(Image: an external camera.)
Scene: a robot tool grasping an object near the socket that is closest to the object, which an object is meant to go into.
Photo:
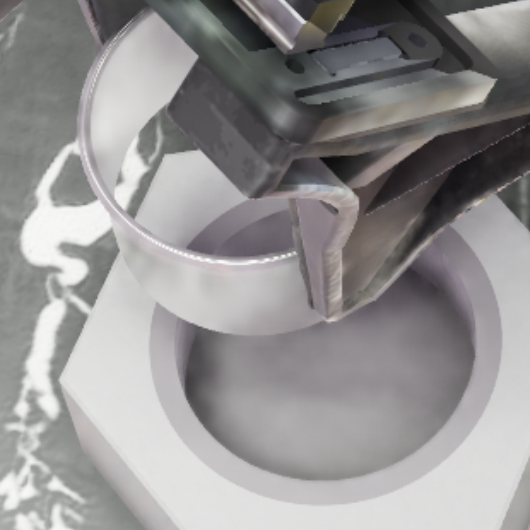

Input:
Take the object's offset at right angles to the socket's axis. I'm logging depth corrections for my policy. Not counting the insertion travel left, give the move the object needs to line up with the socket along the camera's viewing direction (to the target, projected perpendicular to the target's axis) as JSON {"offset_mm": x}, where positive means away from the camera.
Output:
{"offset_mm": -19.5}
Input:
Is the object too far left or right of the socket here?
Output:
left
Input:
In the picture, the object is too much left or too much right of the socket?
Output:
Too much left
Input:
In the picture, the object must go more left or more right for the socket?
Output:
More right
